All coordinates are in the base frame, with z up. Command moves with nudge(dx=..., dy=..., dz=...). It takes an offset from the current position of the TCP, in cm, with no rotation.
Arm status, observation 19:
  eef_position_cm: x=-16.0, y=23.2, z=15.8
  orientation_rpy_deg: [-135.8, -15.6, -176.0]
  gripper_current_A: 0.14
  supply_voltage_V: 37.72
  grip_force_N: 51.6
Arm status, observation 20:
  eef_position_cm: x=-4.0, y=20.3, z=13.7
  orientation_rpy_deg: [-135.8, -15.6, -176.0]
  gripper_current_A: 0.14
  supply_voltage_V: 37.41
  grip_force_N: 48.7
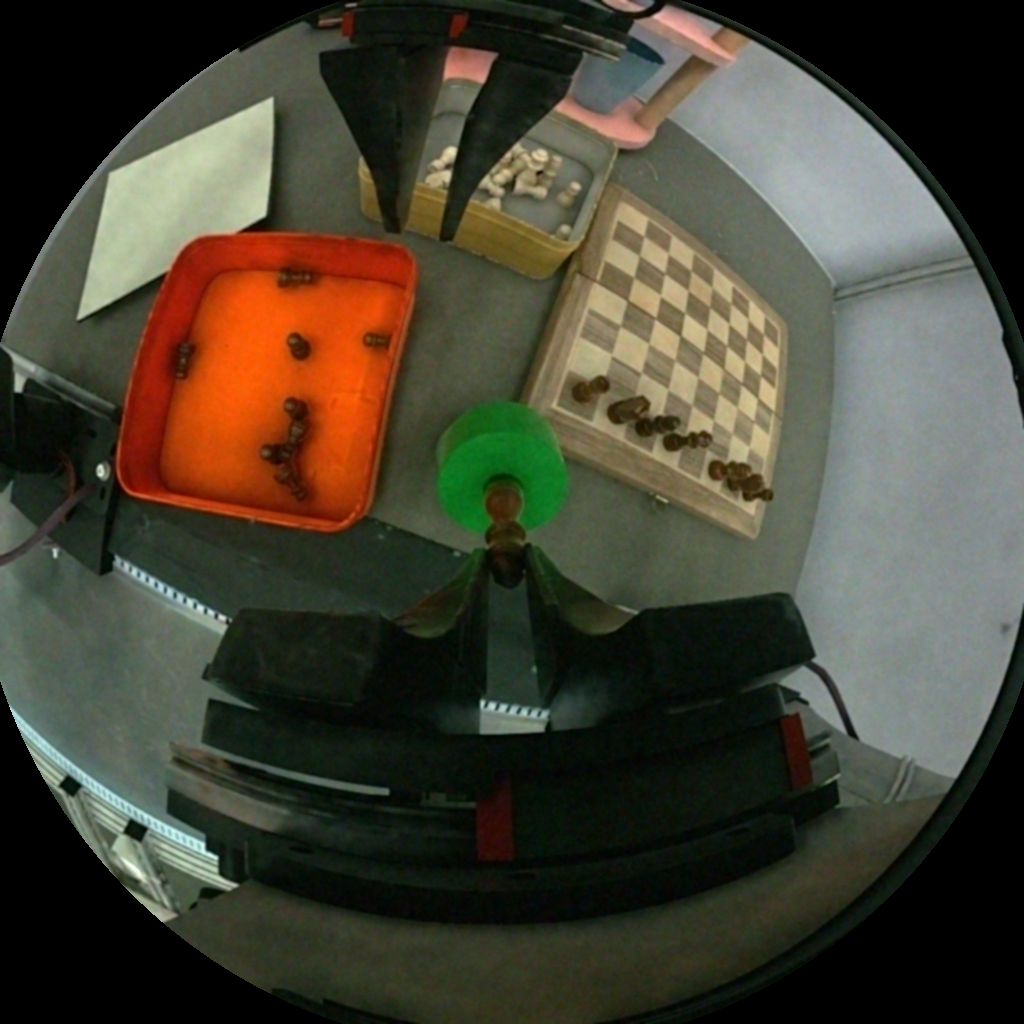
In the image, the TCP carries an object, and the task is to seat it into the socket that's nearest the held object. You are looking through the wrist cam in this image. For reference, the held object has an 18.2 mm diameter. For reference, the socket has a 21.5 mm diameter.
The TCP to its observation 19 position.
nudge(dx=-12.0, dy=2.9, dz=2.1)
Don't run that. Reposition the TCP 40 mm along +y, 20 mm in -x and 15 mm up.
nudge(dx=-2.0, dy=4.0, dz=1.5)
